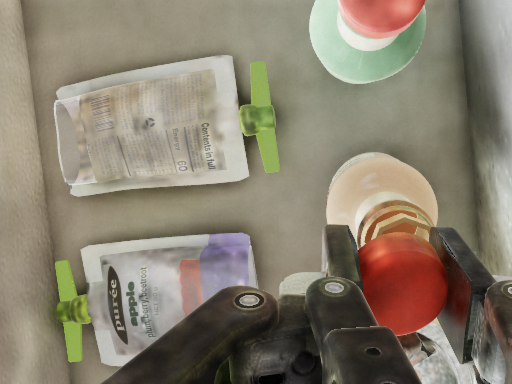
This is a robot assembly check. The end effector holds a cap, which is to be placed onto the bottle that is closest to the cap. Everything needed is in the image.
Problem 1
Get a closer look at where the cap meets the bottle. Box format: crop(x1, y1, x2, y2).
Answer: crop(310, 180, 480, 350)
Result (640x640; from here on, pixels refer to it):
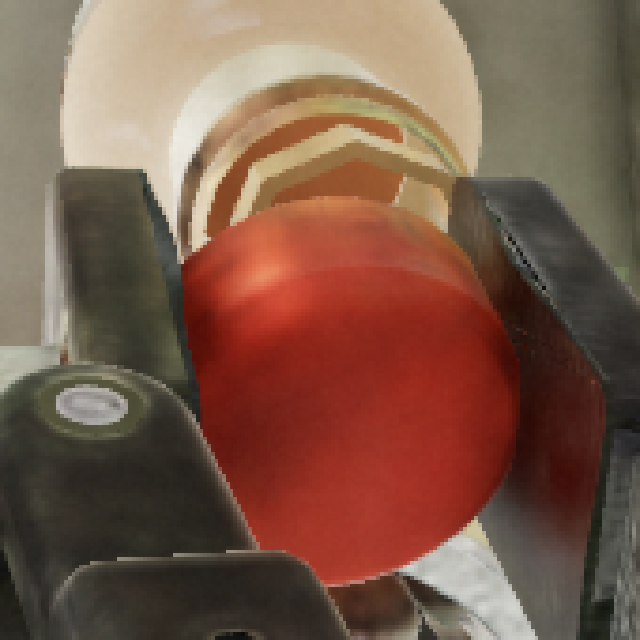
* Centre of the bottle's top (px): (361, 270)
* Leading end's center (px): (310, 349)
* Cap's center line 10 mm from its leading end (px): (341, 413)
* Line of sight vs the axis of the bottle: 13°
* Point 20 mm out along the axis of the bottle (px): (394, 325)
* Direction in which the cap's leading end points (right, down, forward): [0.01, -0.31, 0.95]
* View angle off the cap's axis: 29°
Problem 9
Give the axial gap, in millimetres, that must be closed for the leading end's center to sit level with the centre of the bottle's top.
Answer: Unclear from nearly end-on: probably 13 to 32 mm. A side view would help.
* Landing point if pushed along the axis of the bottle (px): (289, 300)
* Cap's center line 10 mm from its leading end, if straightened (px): (324, 383)
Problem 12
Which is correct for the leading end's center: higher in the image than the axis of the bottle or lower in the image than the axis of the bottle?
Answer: Lower
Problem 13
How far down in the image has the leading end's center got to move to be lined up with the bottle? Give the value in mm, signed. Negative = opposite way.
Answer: -2.7
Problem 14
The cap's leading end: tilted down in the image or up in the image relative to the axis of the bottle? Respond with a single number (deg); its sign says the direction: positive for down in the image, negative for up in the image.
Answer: -12
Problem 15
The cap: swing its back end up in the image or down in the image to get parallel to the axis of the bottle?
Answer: Up
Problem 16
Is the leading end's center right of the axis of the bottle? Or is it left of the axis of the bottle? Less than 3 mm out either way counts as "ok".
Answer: Left
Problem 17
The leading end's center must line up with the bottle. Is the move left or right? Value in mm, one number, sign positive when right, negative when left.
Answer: 5.6
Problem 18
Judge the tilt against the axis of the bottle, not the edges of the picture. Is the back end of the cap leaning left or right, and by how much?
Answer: Right, 7°
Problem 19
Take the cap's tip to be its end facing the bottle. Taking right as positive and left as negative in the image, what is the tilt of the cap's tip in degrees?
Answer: -7°
